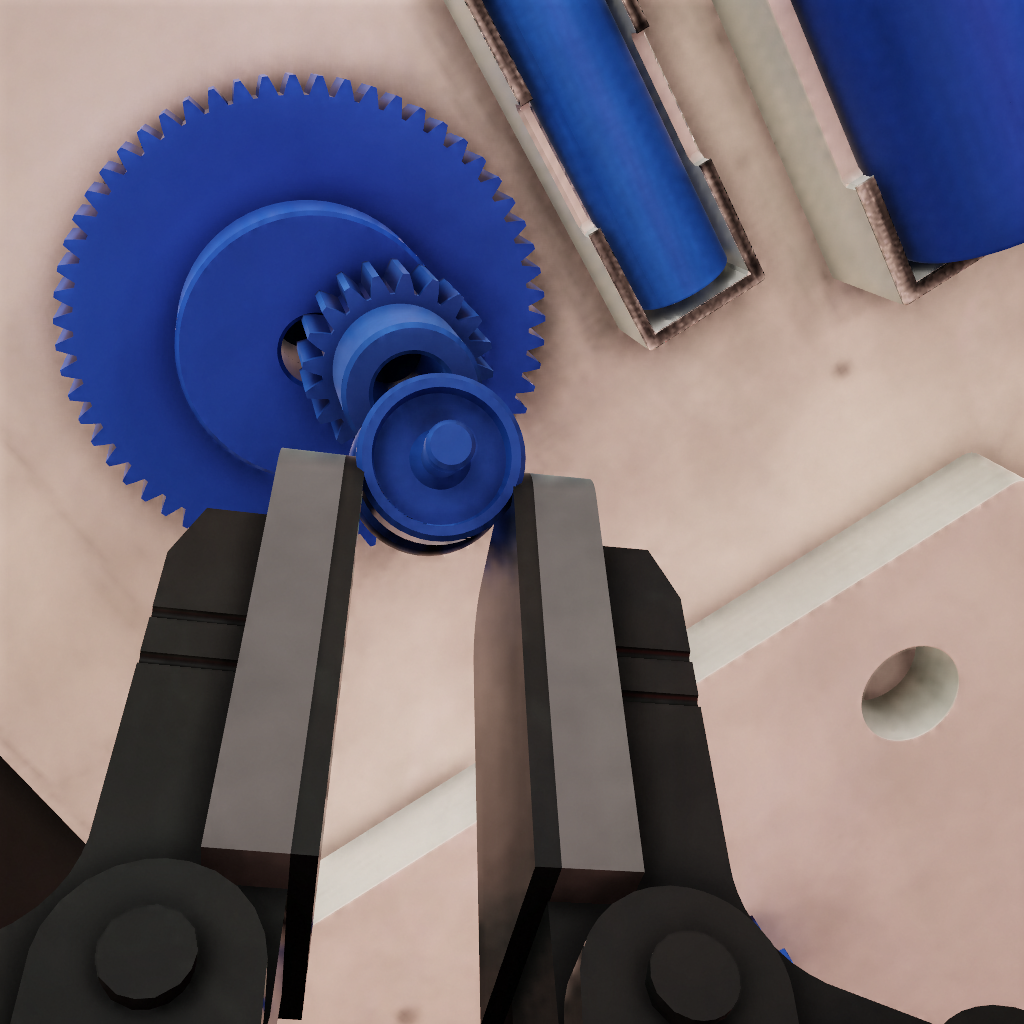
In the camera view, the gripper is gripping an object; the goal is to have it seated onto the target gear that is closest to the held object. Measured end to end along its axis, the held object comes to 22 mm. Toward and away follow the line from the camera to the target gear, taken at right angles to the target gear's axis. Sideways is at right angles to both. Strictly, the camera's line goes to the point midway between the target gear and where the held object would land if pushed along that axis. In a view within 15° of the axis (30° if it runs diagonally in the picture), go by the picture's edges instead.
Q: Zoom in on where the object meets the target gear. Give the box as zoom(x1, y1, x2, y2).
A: zoom(150, 110, 770, 730)
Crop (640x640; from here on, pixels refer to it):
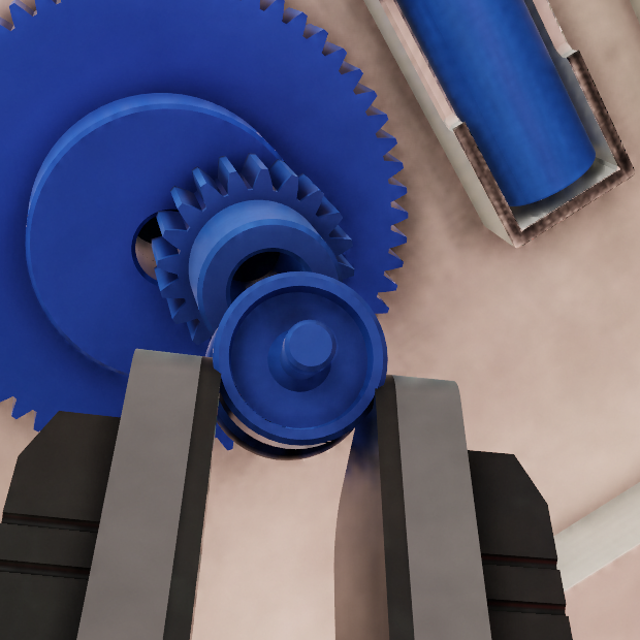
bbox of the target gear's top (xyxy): [198, 219, 343, 362]
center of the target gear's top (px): (271, 292)
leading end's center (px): (286, 378)
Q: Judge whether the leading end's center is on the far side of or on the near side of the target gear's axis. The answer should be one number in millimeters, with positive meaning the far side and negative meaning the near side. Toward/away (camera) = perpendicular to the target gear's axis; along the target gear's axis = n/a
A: 0
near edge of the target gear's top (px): (237, 228)
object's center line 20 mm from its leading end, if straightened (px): (331, 468)
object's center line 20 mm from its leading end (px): (307, 348)
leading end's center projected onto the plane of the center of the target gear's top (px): (250, 306)
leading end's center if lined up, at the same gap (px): (311, 361)
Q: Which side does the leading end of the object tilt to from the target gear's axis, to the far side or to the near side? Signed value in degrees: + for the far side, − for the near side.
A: 24.7
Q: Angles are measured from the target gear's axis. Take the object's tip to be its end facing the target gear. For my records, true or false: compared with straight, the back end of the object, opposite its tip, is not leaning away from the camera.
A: True
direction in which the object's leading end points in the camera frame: [-0.15, 0.07, 0.99]
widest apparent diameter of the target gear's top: 148 px
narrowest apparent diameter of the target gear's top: 141 px
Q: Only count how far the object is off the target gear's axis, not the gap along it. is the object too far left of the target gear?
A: yes
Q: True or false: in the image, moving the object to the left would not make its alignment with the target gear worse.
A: False
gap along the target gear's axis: 22 mm
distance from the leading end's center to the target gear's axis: 3 mm
